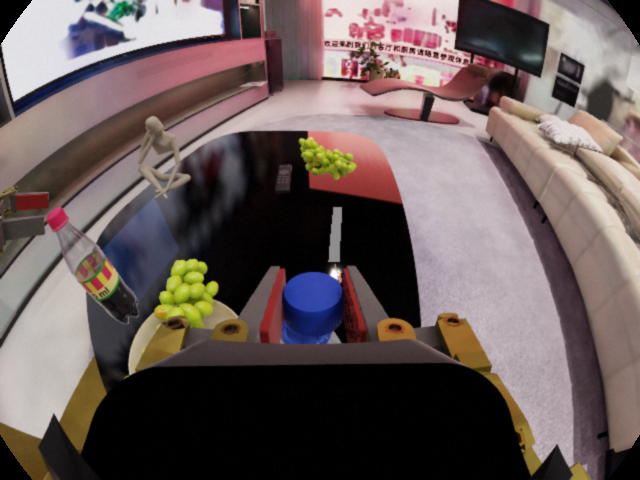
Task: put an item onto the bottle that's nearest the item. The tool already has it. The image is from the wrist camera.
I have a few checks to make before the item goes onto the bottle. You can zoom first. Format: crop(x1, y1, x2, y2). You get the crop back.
crop(250, 270, 380, 400)
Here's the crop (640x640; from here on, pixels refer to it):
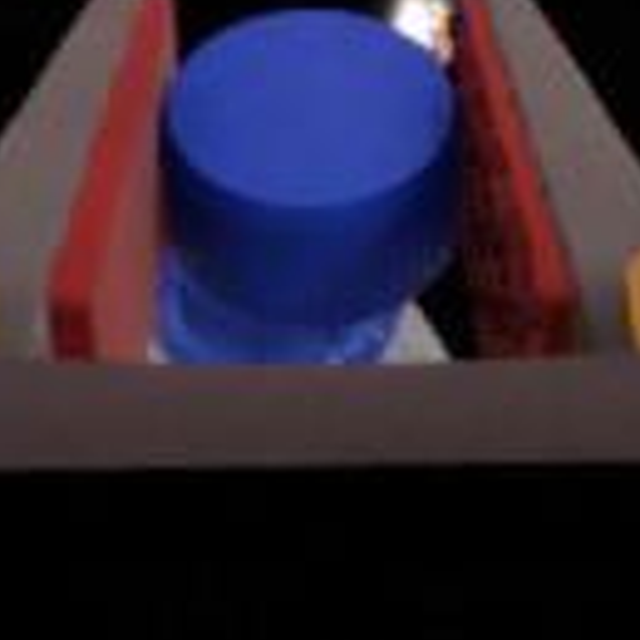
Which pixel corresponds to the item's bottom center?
(313, 211)
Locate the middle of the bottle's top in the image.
(265, 220)
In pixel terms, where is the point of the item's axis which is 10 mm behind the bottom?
(311, 144)
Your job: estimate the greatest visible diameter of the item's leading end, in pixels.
295
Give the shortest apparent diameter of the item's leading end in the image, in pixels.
218
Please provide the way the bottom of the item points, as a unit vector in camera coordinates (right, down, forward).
[0.00, 0.84, 0.54]
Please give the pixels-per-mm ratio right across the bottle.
9.0
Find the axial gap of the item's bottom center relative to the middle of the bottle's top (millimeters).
10
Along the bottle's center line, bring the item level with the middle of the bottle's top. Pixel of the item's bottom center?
(316, 257)
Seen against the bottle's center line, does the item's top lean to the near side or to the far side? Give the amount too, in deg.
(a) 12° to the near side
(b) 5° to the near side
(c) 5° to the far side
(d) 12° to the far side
d
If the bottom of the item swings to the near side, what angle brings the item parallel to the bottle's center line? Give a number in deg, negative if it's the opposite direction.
-12
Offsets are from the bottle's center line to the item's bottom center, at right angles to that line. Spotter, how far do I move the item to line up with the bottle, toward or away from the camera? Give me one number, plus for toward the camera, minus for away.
-5 mm
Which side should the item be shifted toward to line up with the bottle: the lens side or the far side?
the far side
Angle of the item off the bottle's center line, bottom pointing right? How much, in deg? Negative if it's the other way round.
-1
